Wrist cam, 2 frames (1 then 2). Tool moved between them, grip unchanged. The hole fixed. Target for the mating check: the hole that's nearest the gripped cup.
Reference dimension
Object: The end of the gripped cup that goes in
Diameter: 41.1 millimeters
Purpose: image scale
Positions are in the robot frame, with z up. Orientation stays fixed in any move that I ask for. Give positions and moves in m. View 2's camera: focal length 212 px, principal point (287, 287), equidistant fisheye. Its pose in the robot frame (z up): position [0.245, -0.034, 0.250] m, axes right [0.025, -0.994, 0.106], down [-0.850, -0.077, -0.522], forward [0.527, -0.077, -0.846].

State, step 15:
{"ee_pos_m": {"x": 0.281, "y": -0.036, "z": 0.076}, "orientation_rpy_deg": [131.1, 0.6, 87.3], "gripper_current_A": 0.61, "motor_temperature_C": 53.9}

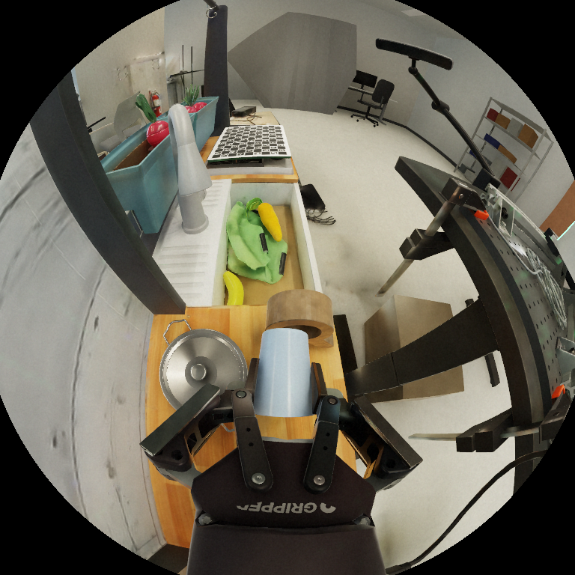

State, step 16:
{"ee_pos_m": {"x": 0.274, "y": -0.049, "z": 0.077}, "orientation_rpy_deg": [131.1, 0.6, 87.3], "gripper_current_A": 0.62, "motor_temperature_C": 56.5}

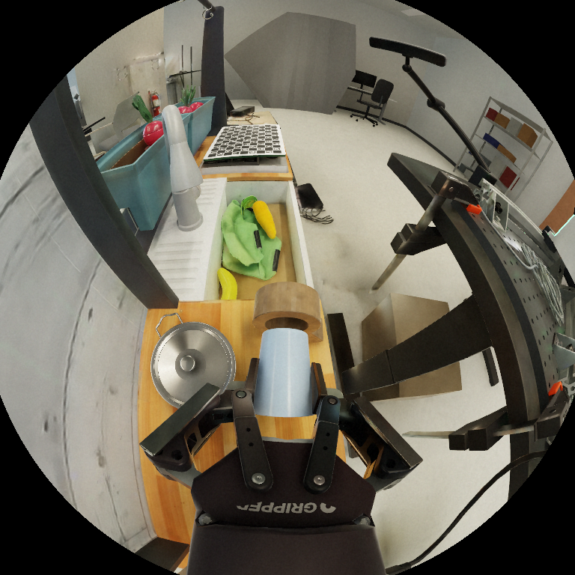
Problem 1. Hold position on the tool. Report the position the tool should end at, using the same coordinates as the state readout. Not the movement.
{"x": 0.274, "y": -0.049, "z": 0.077}
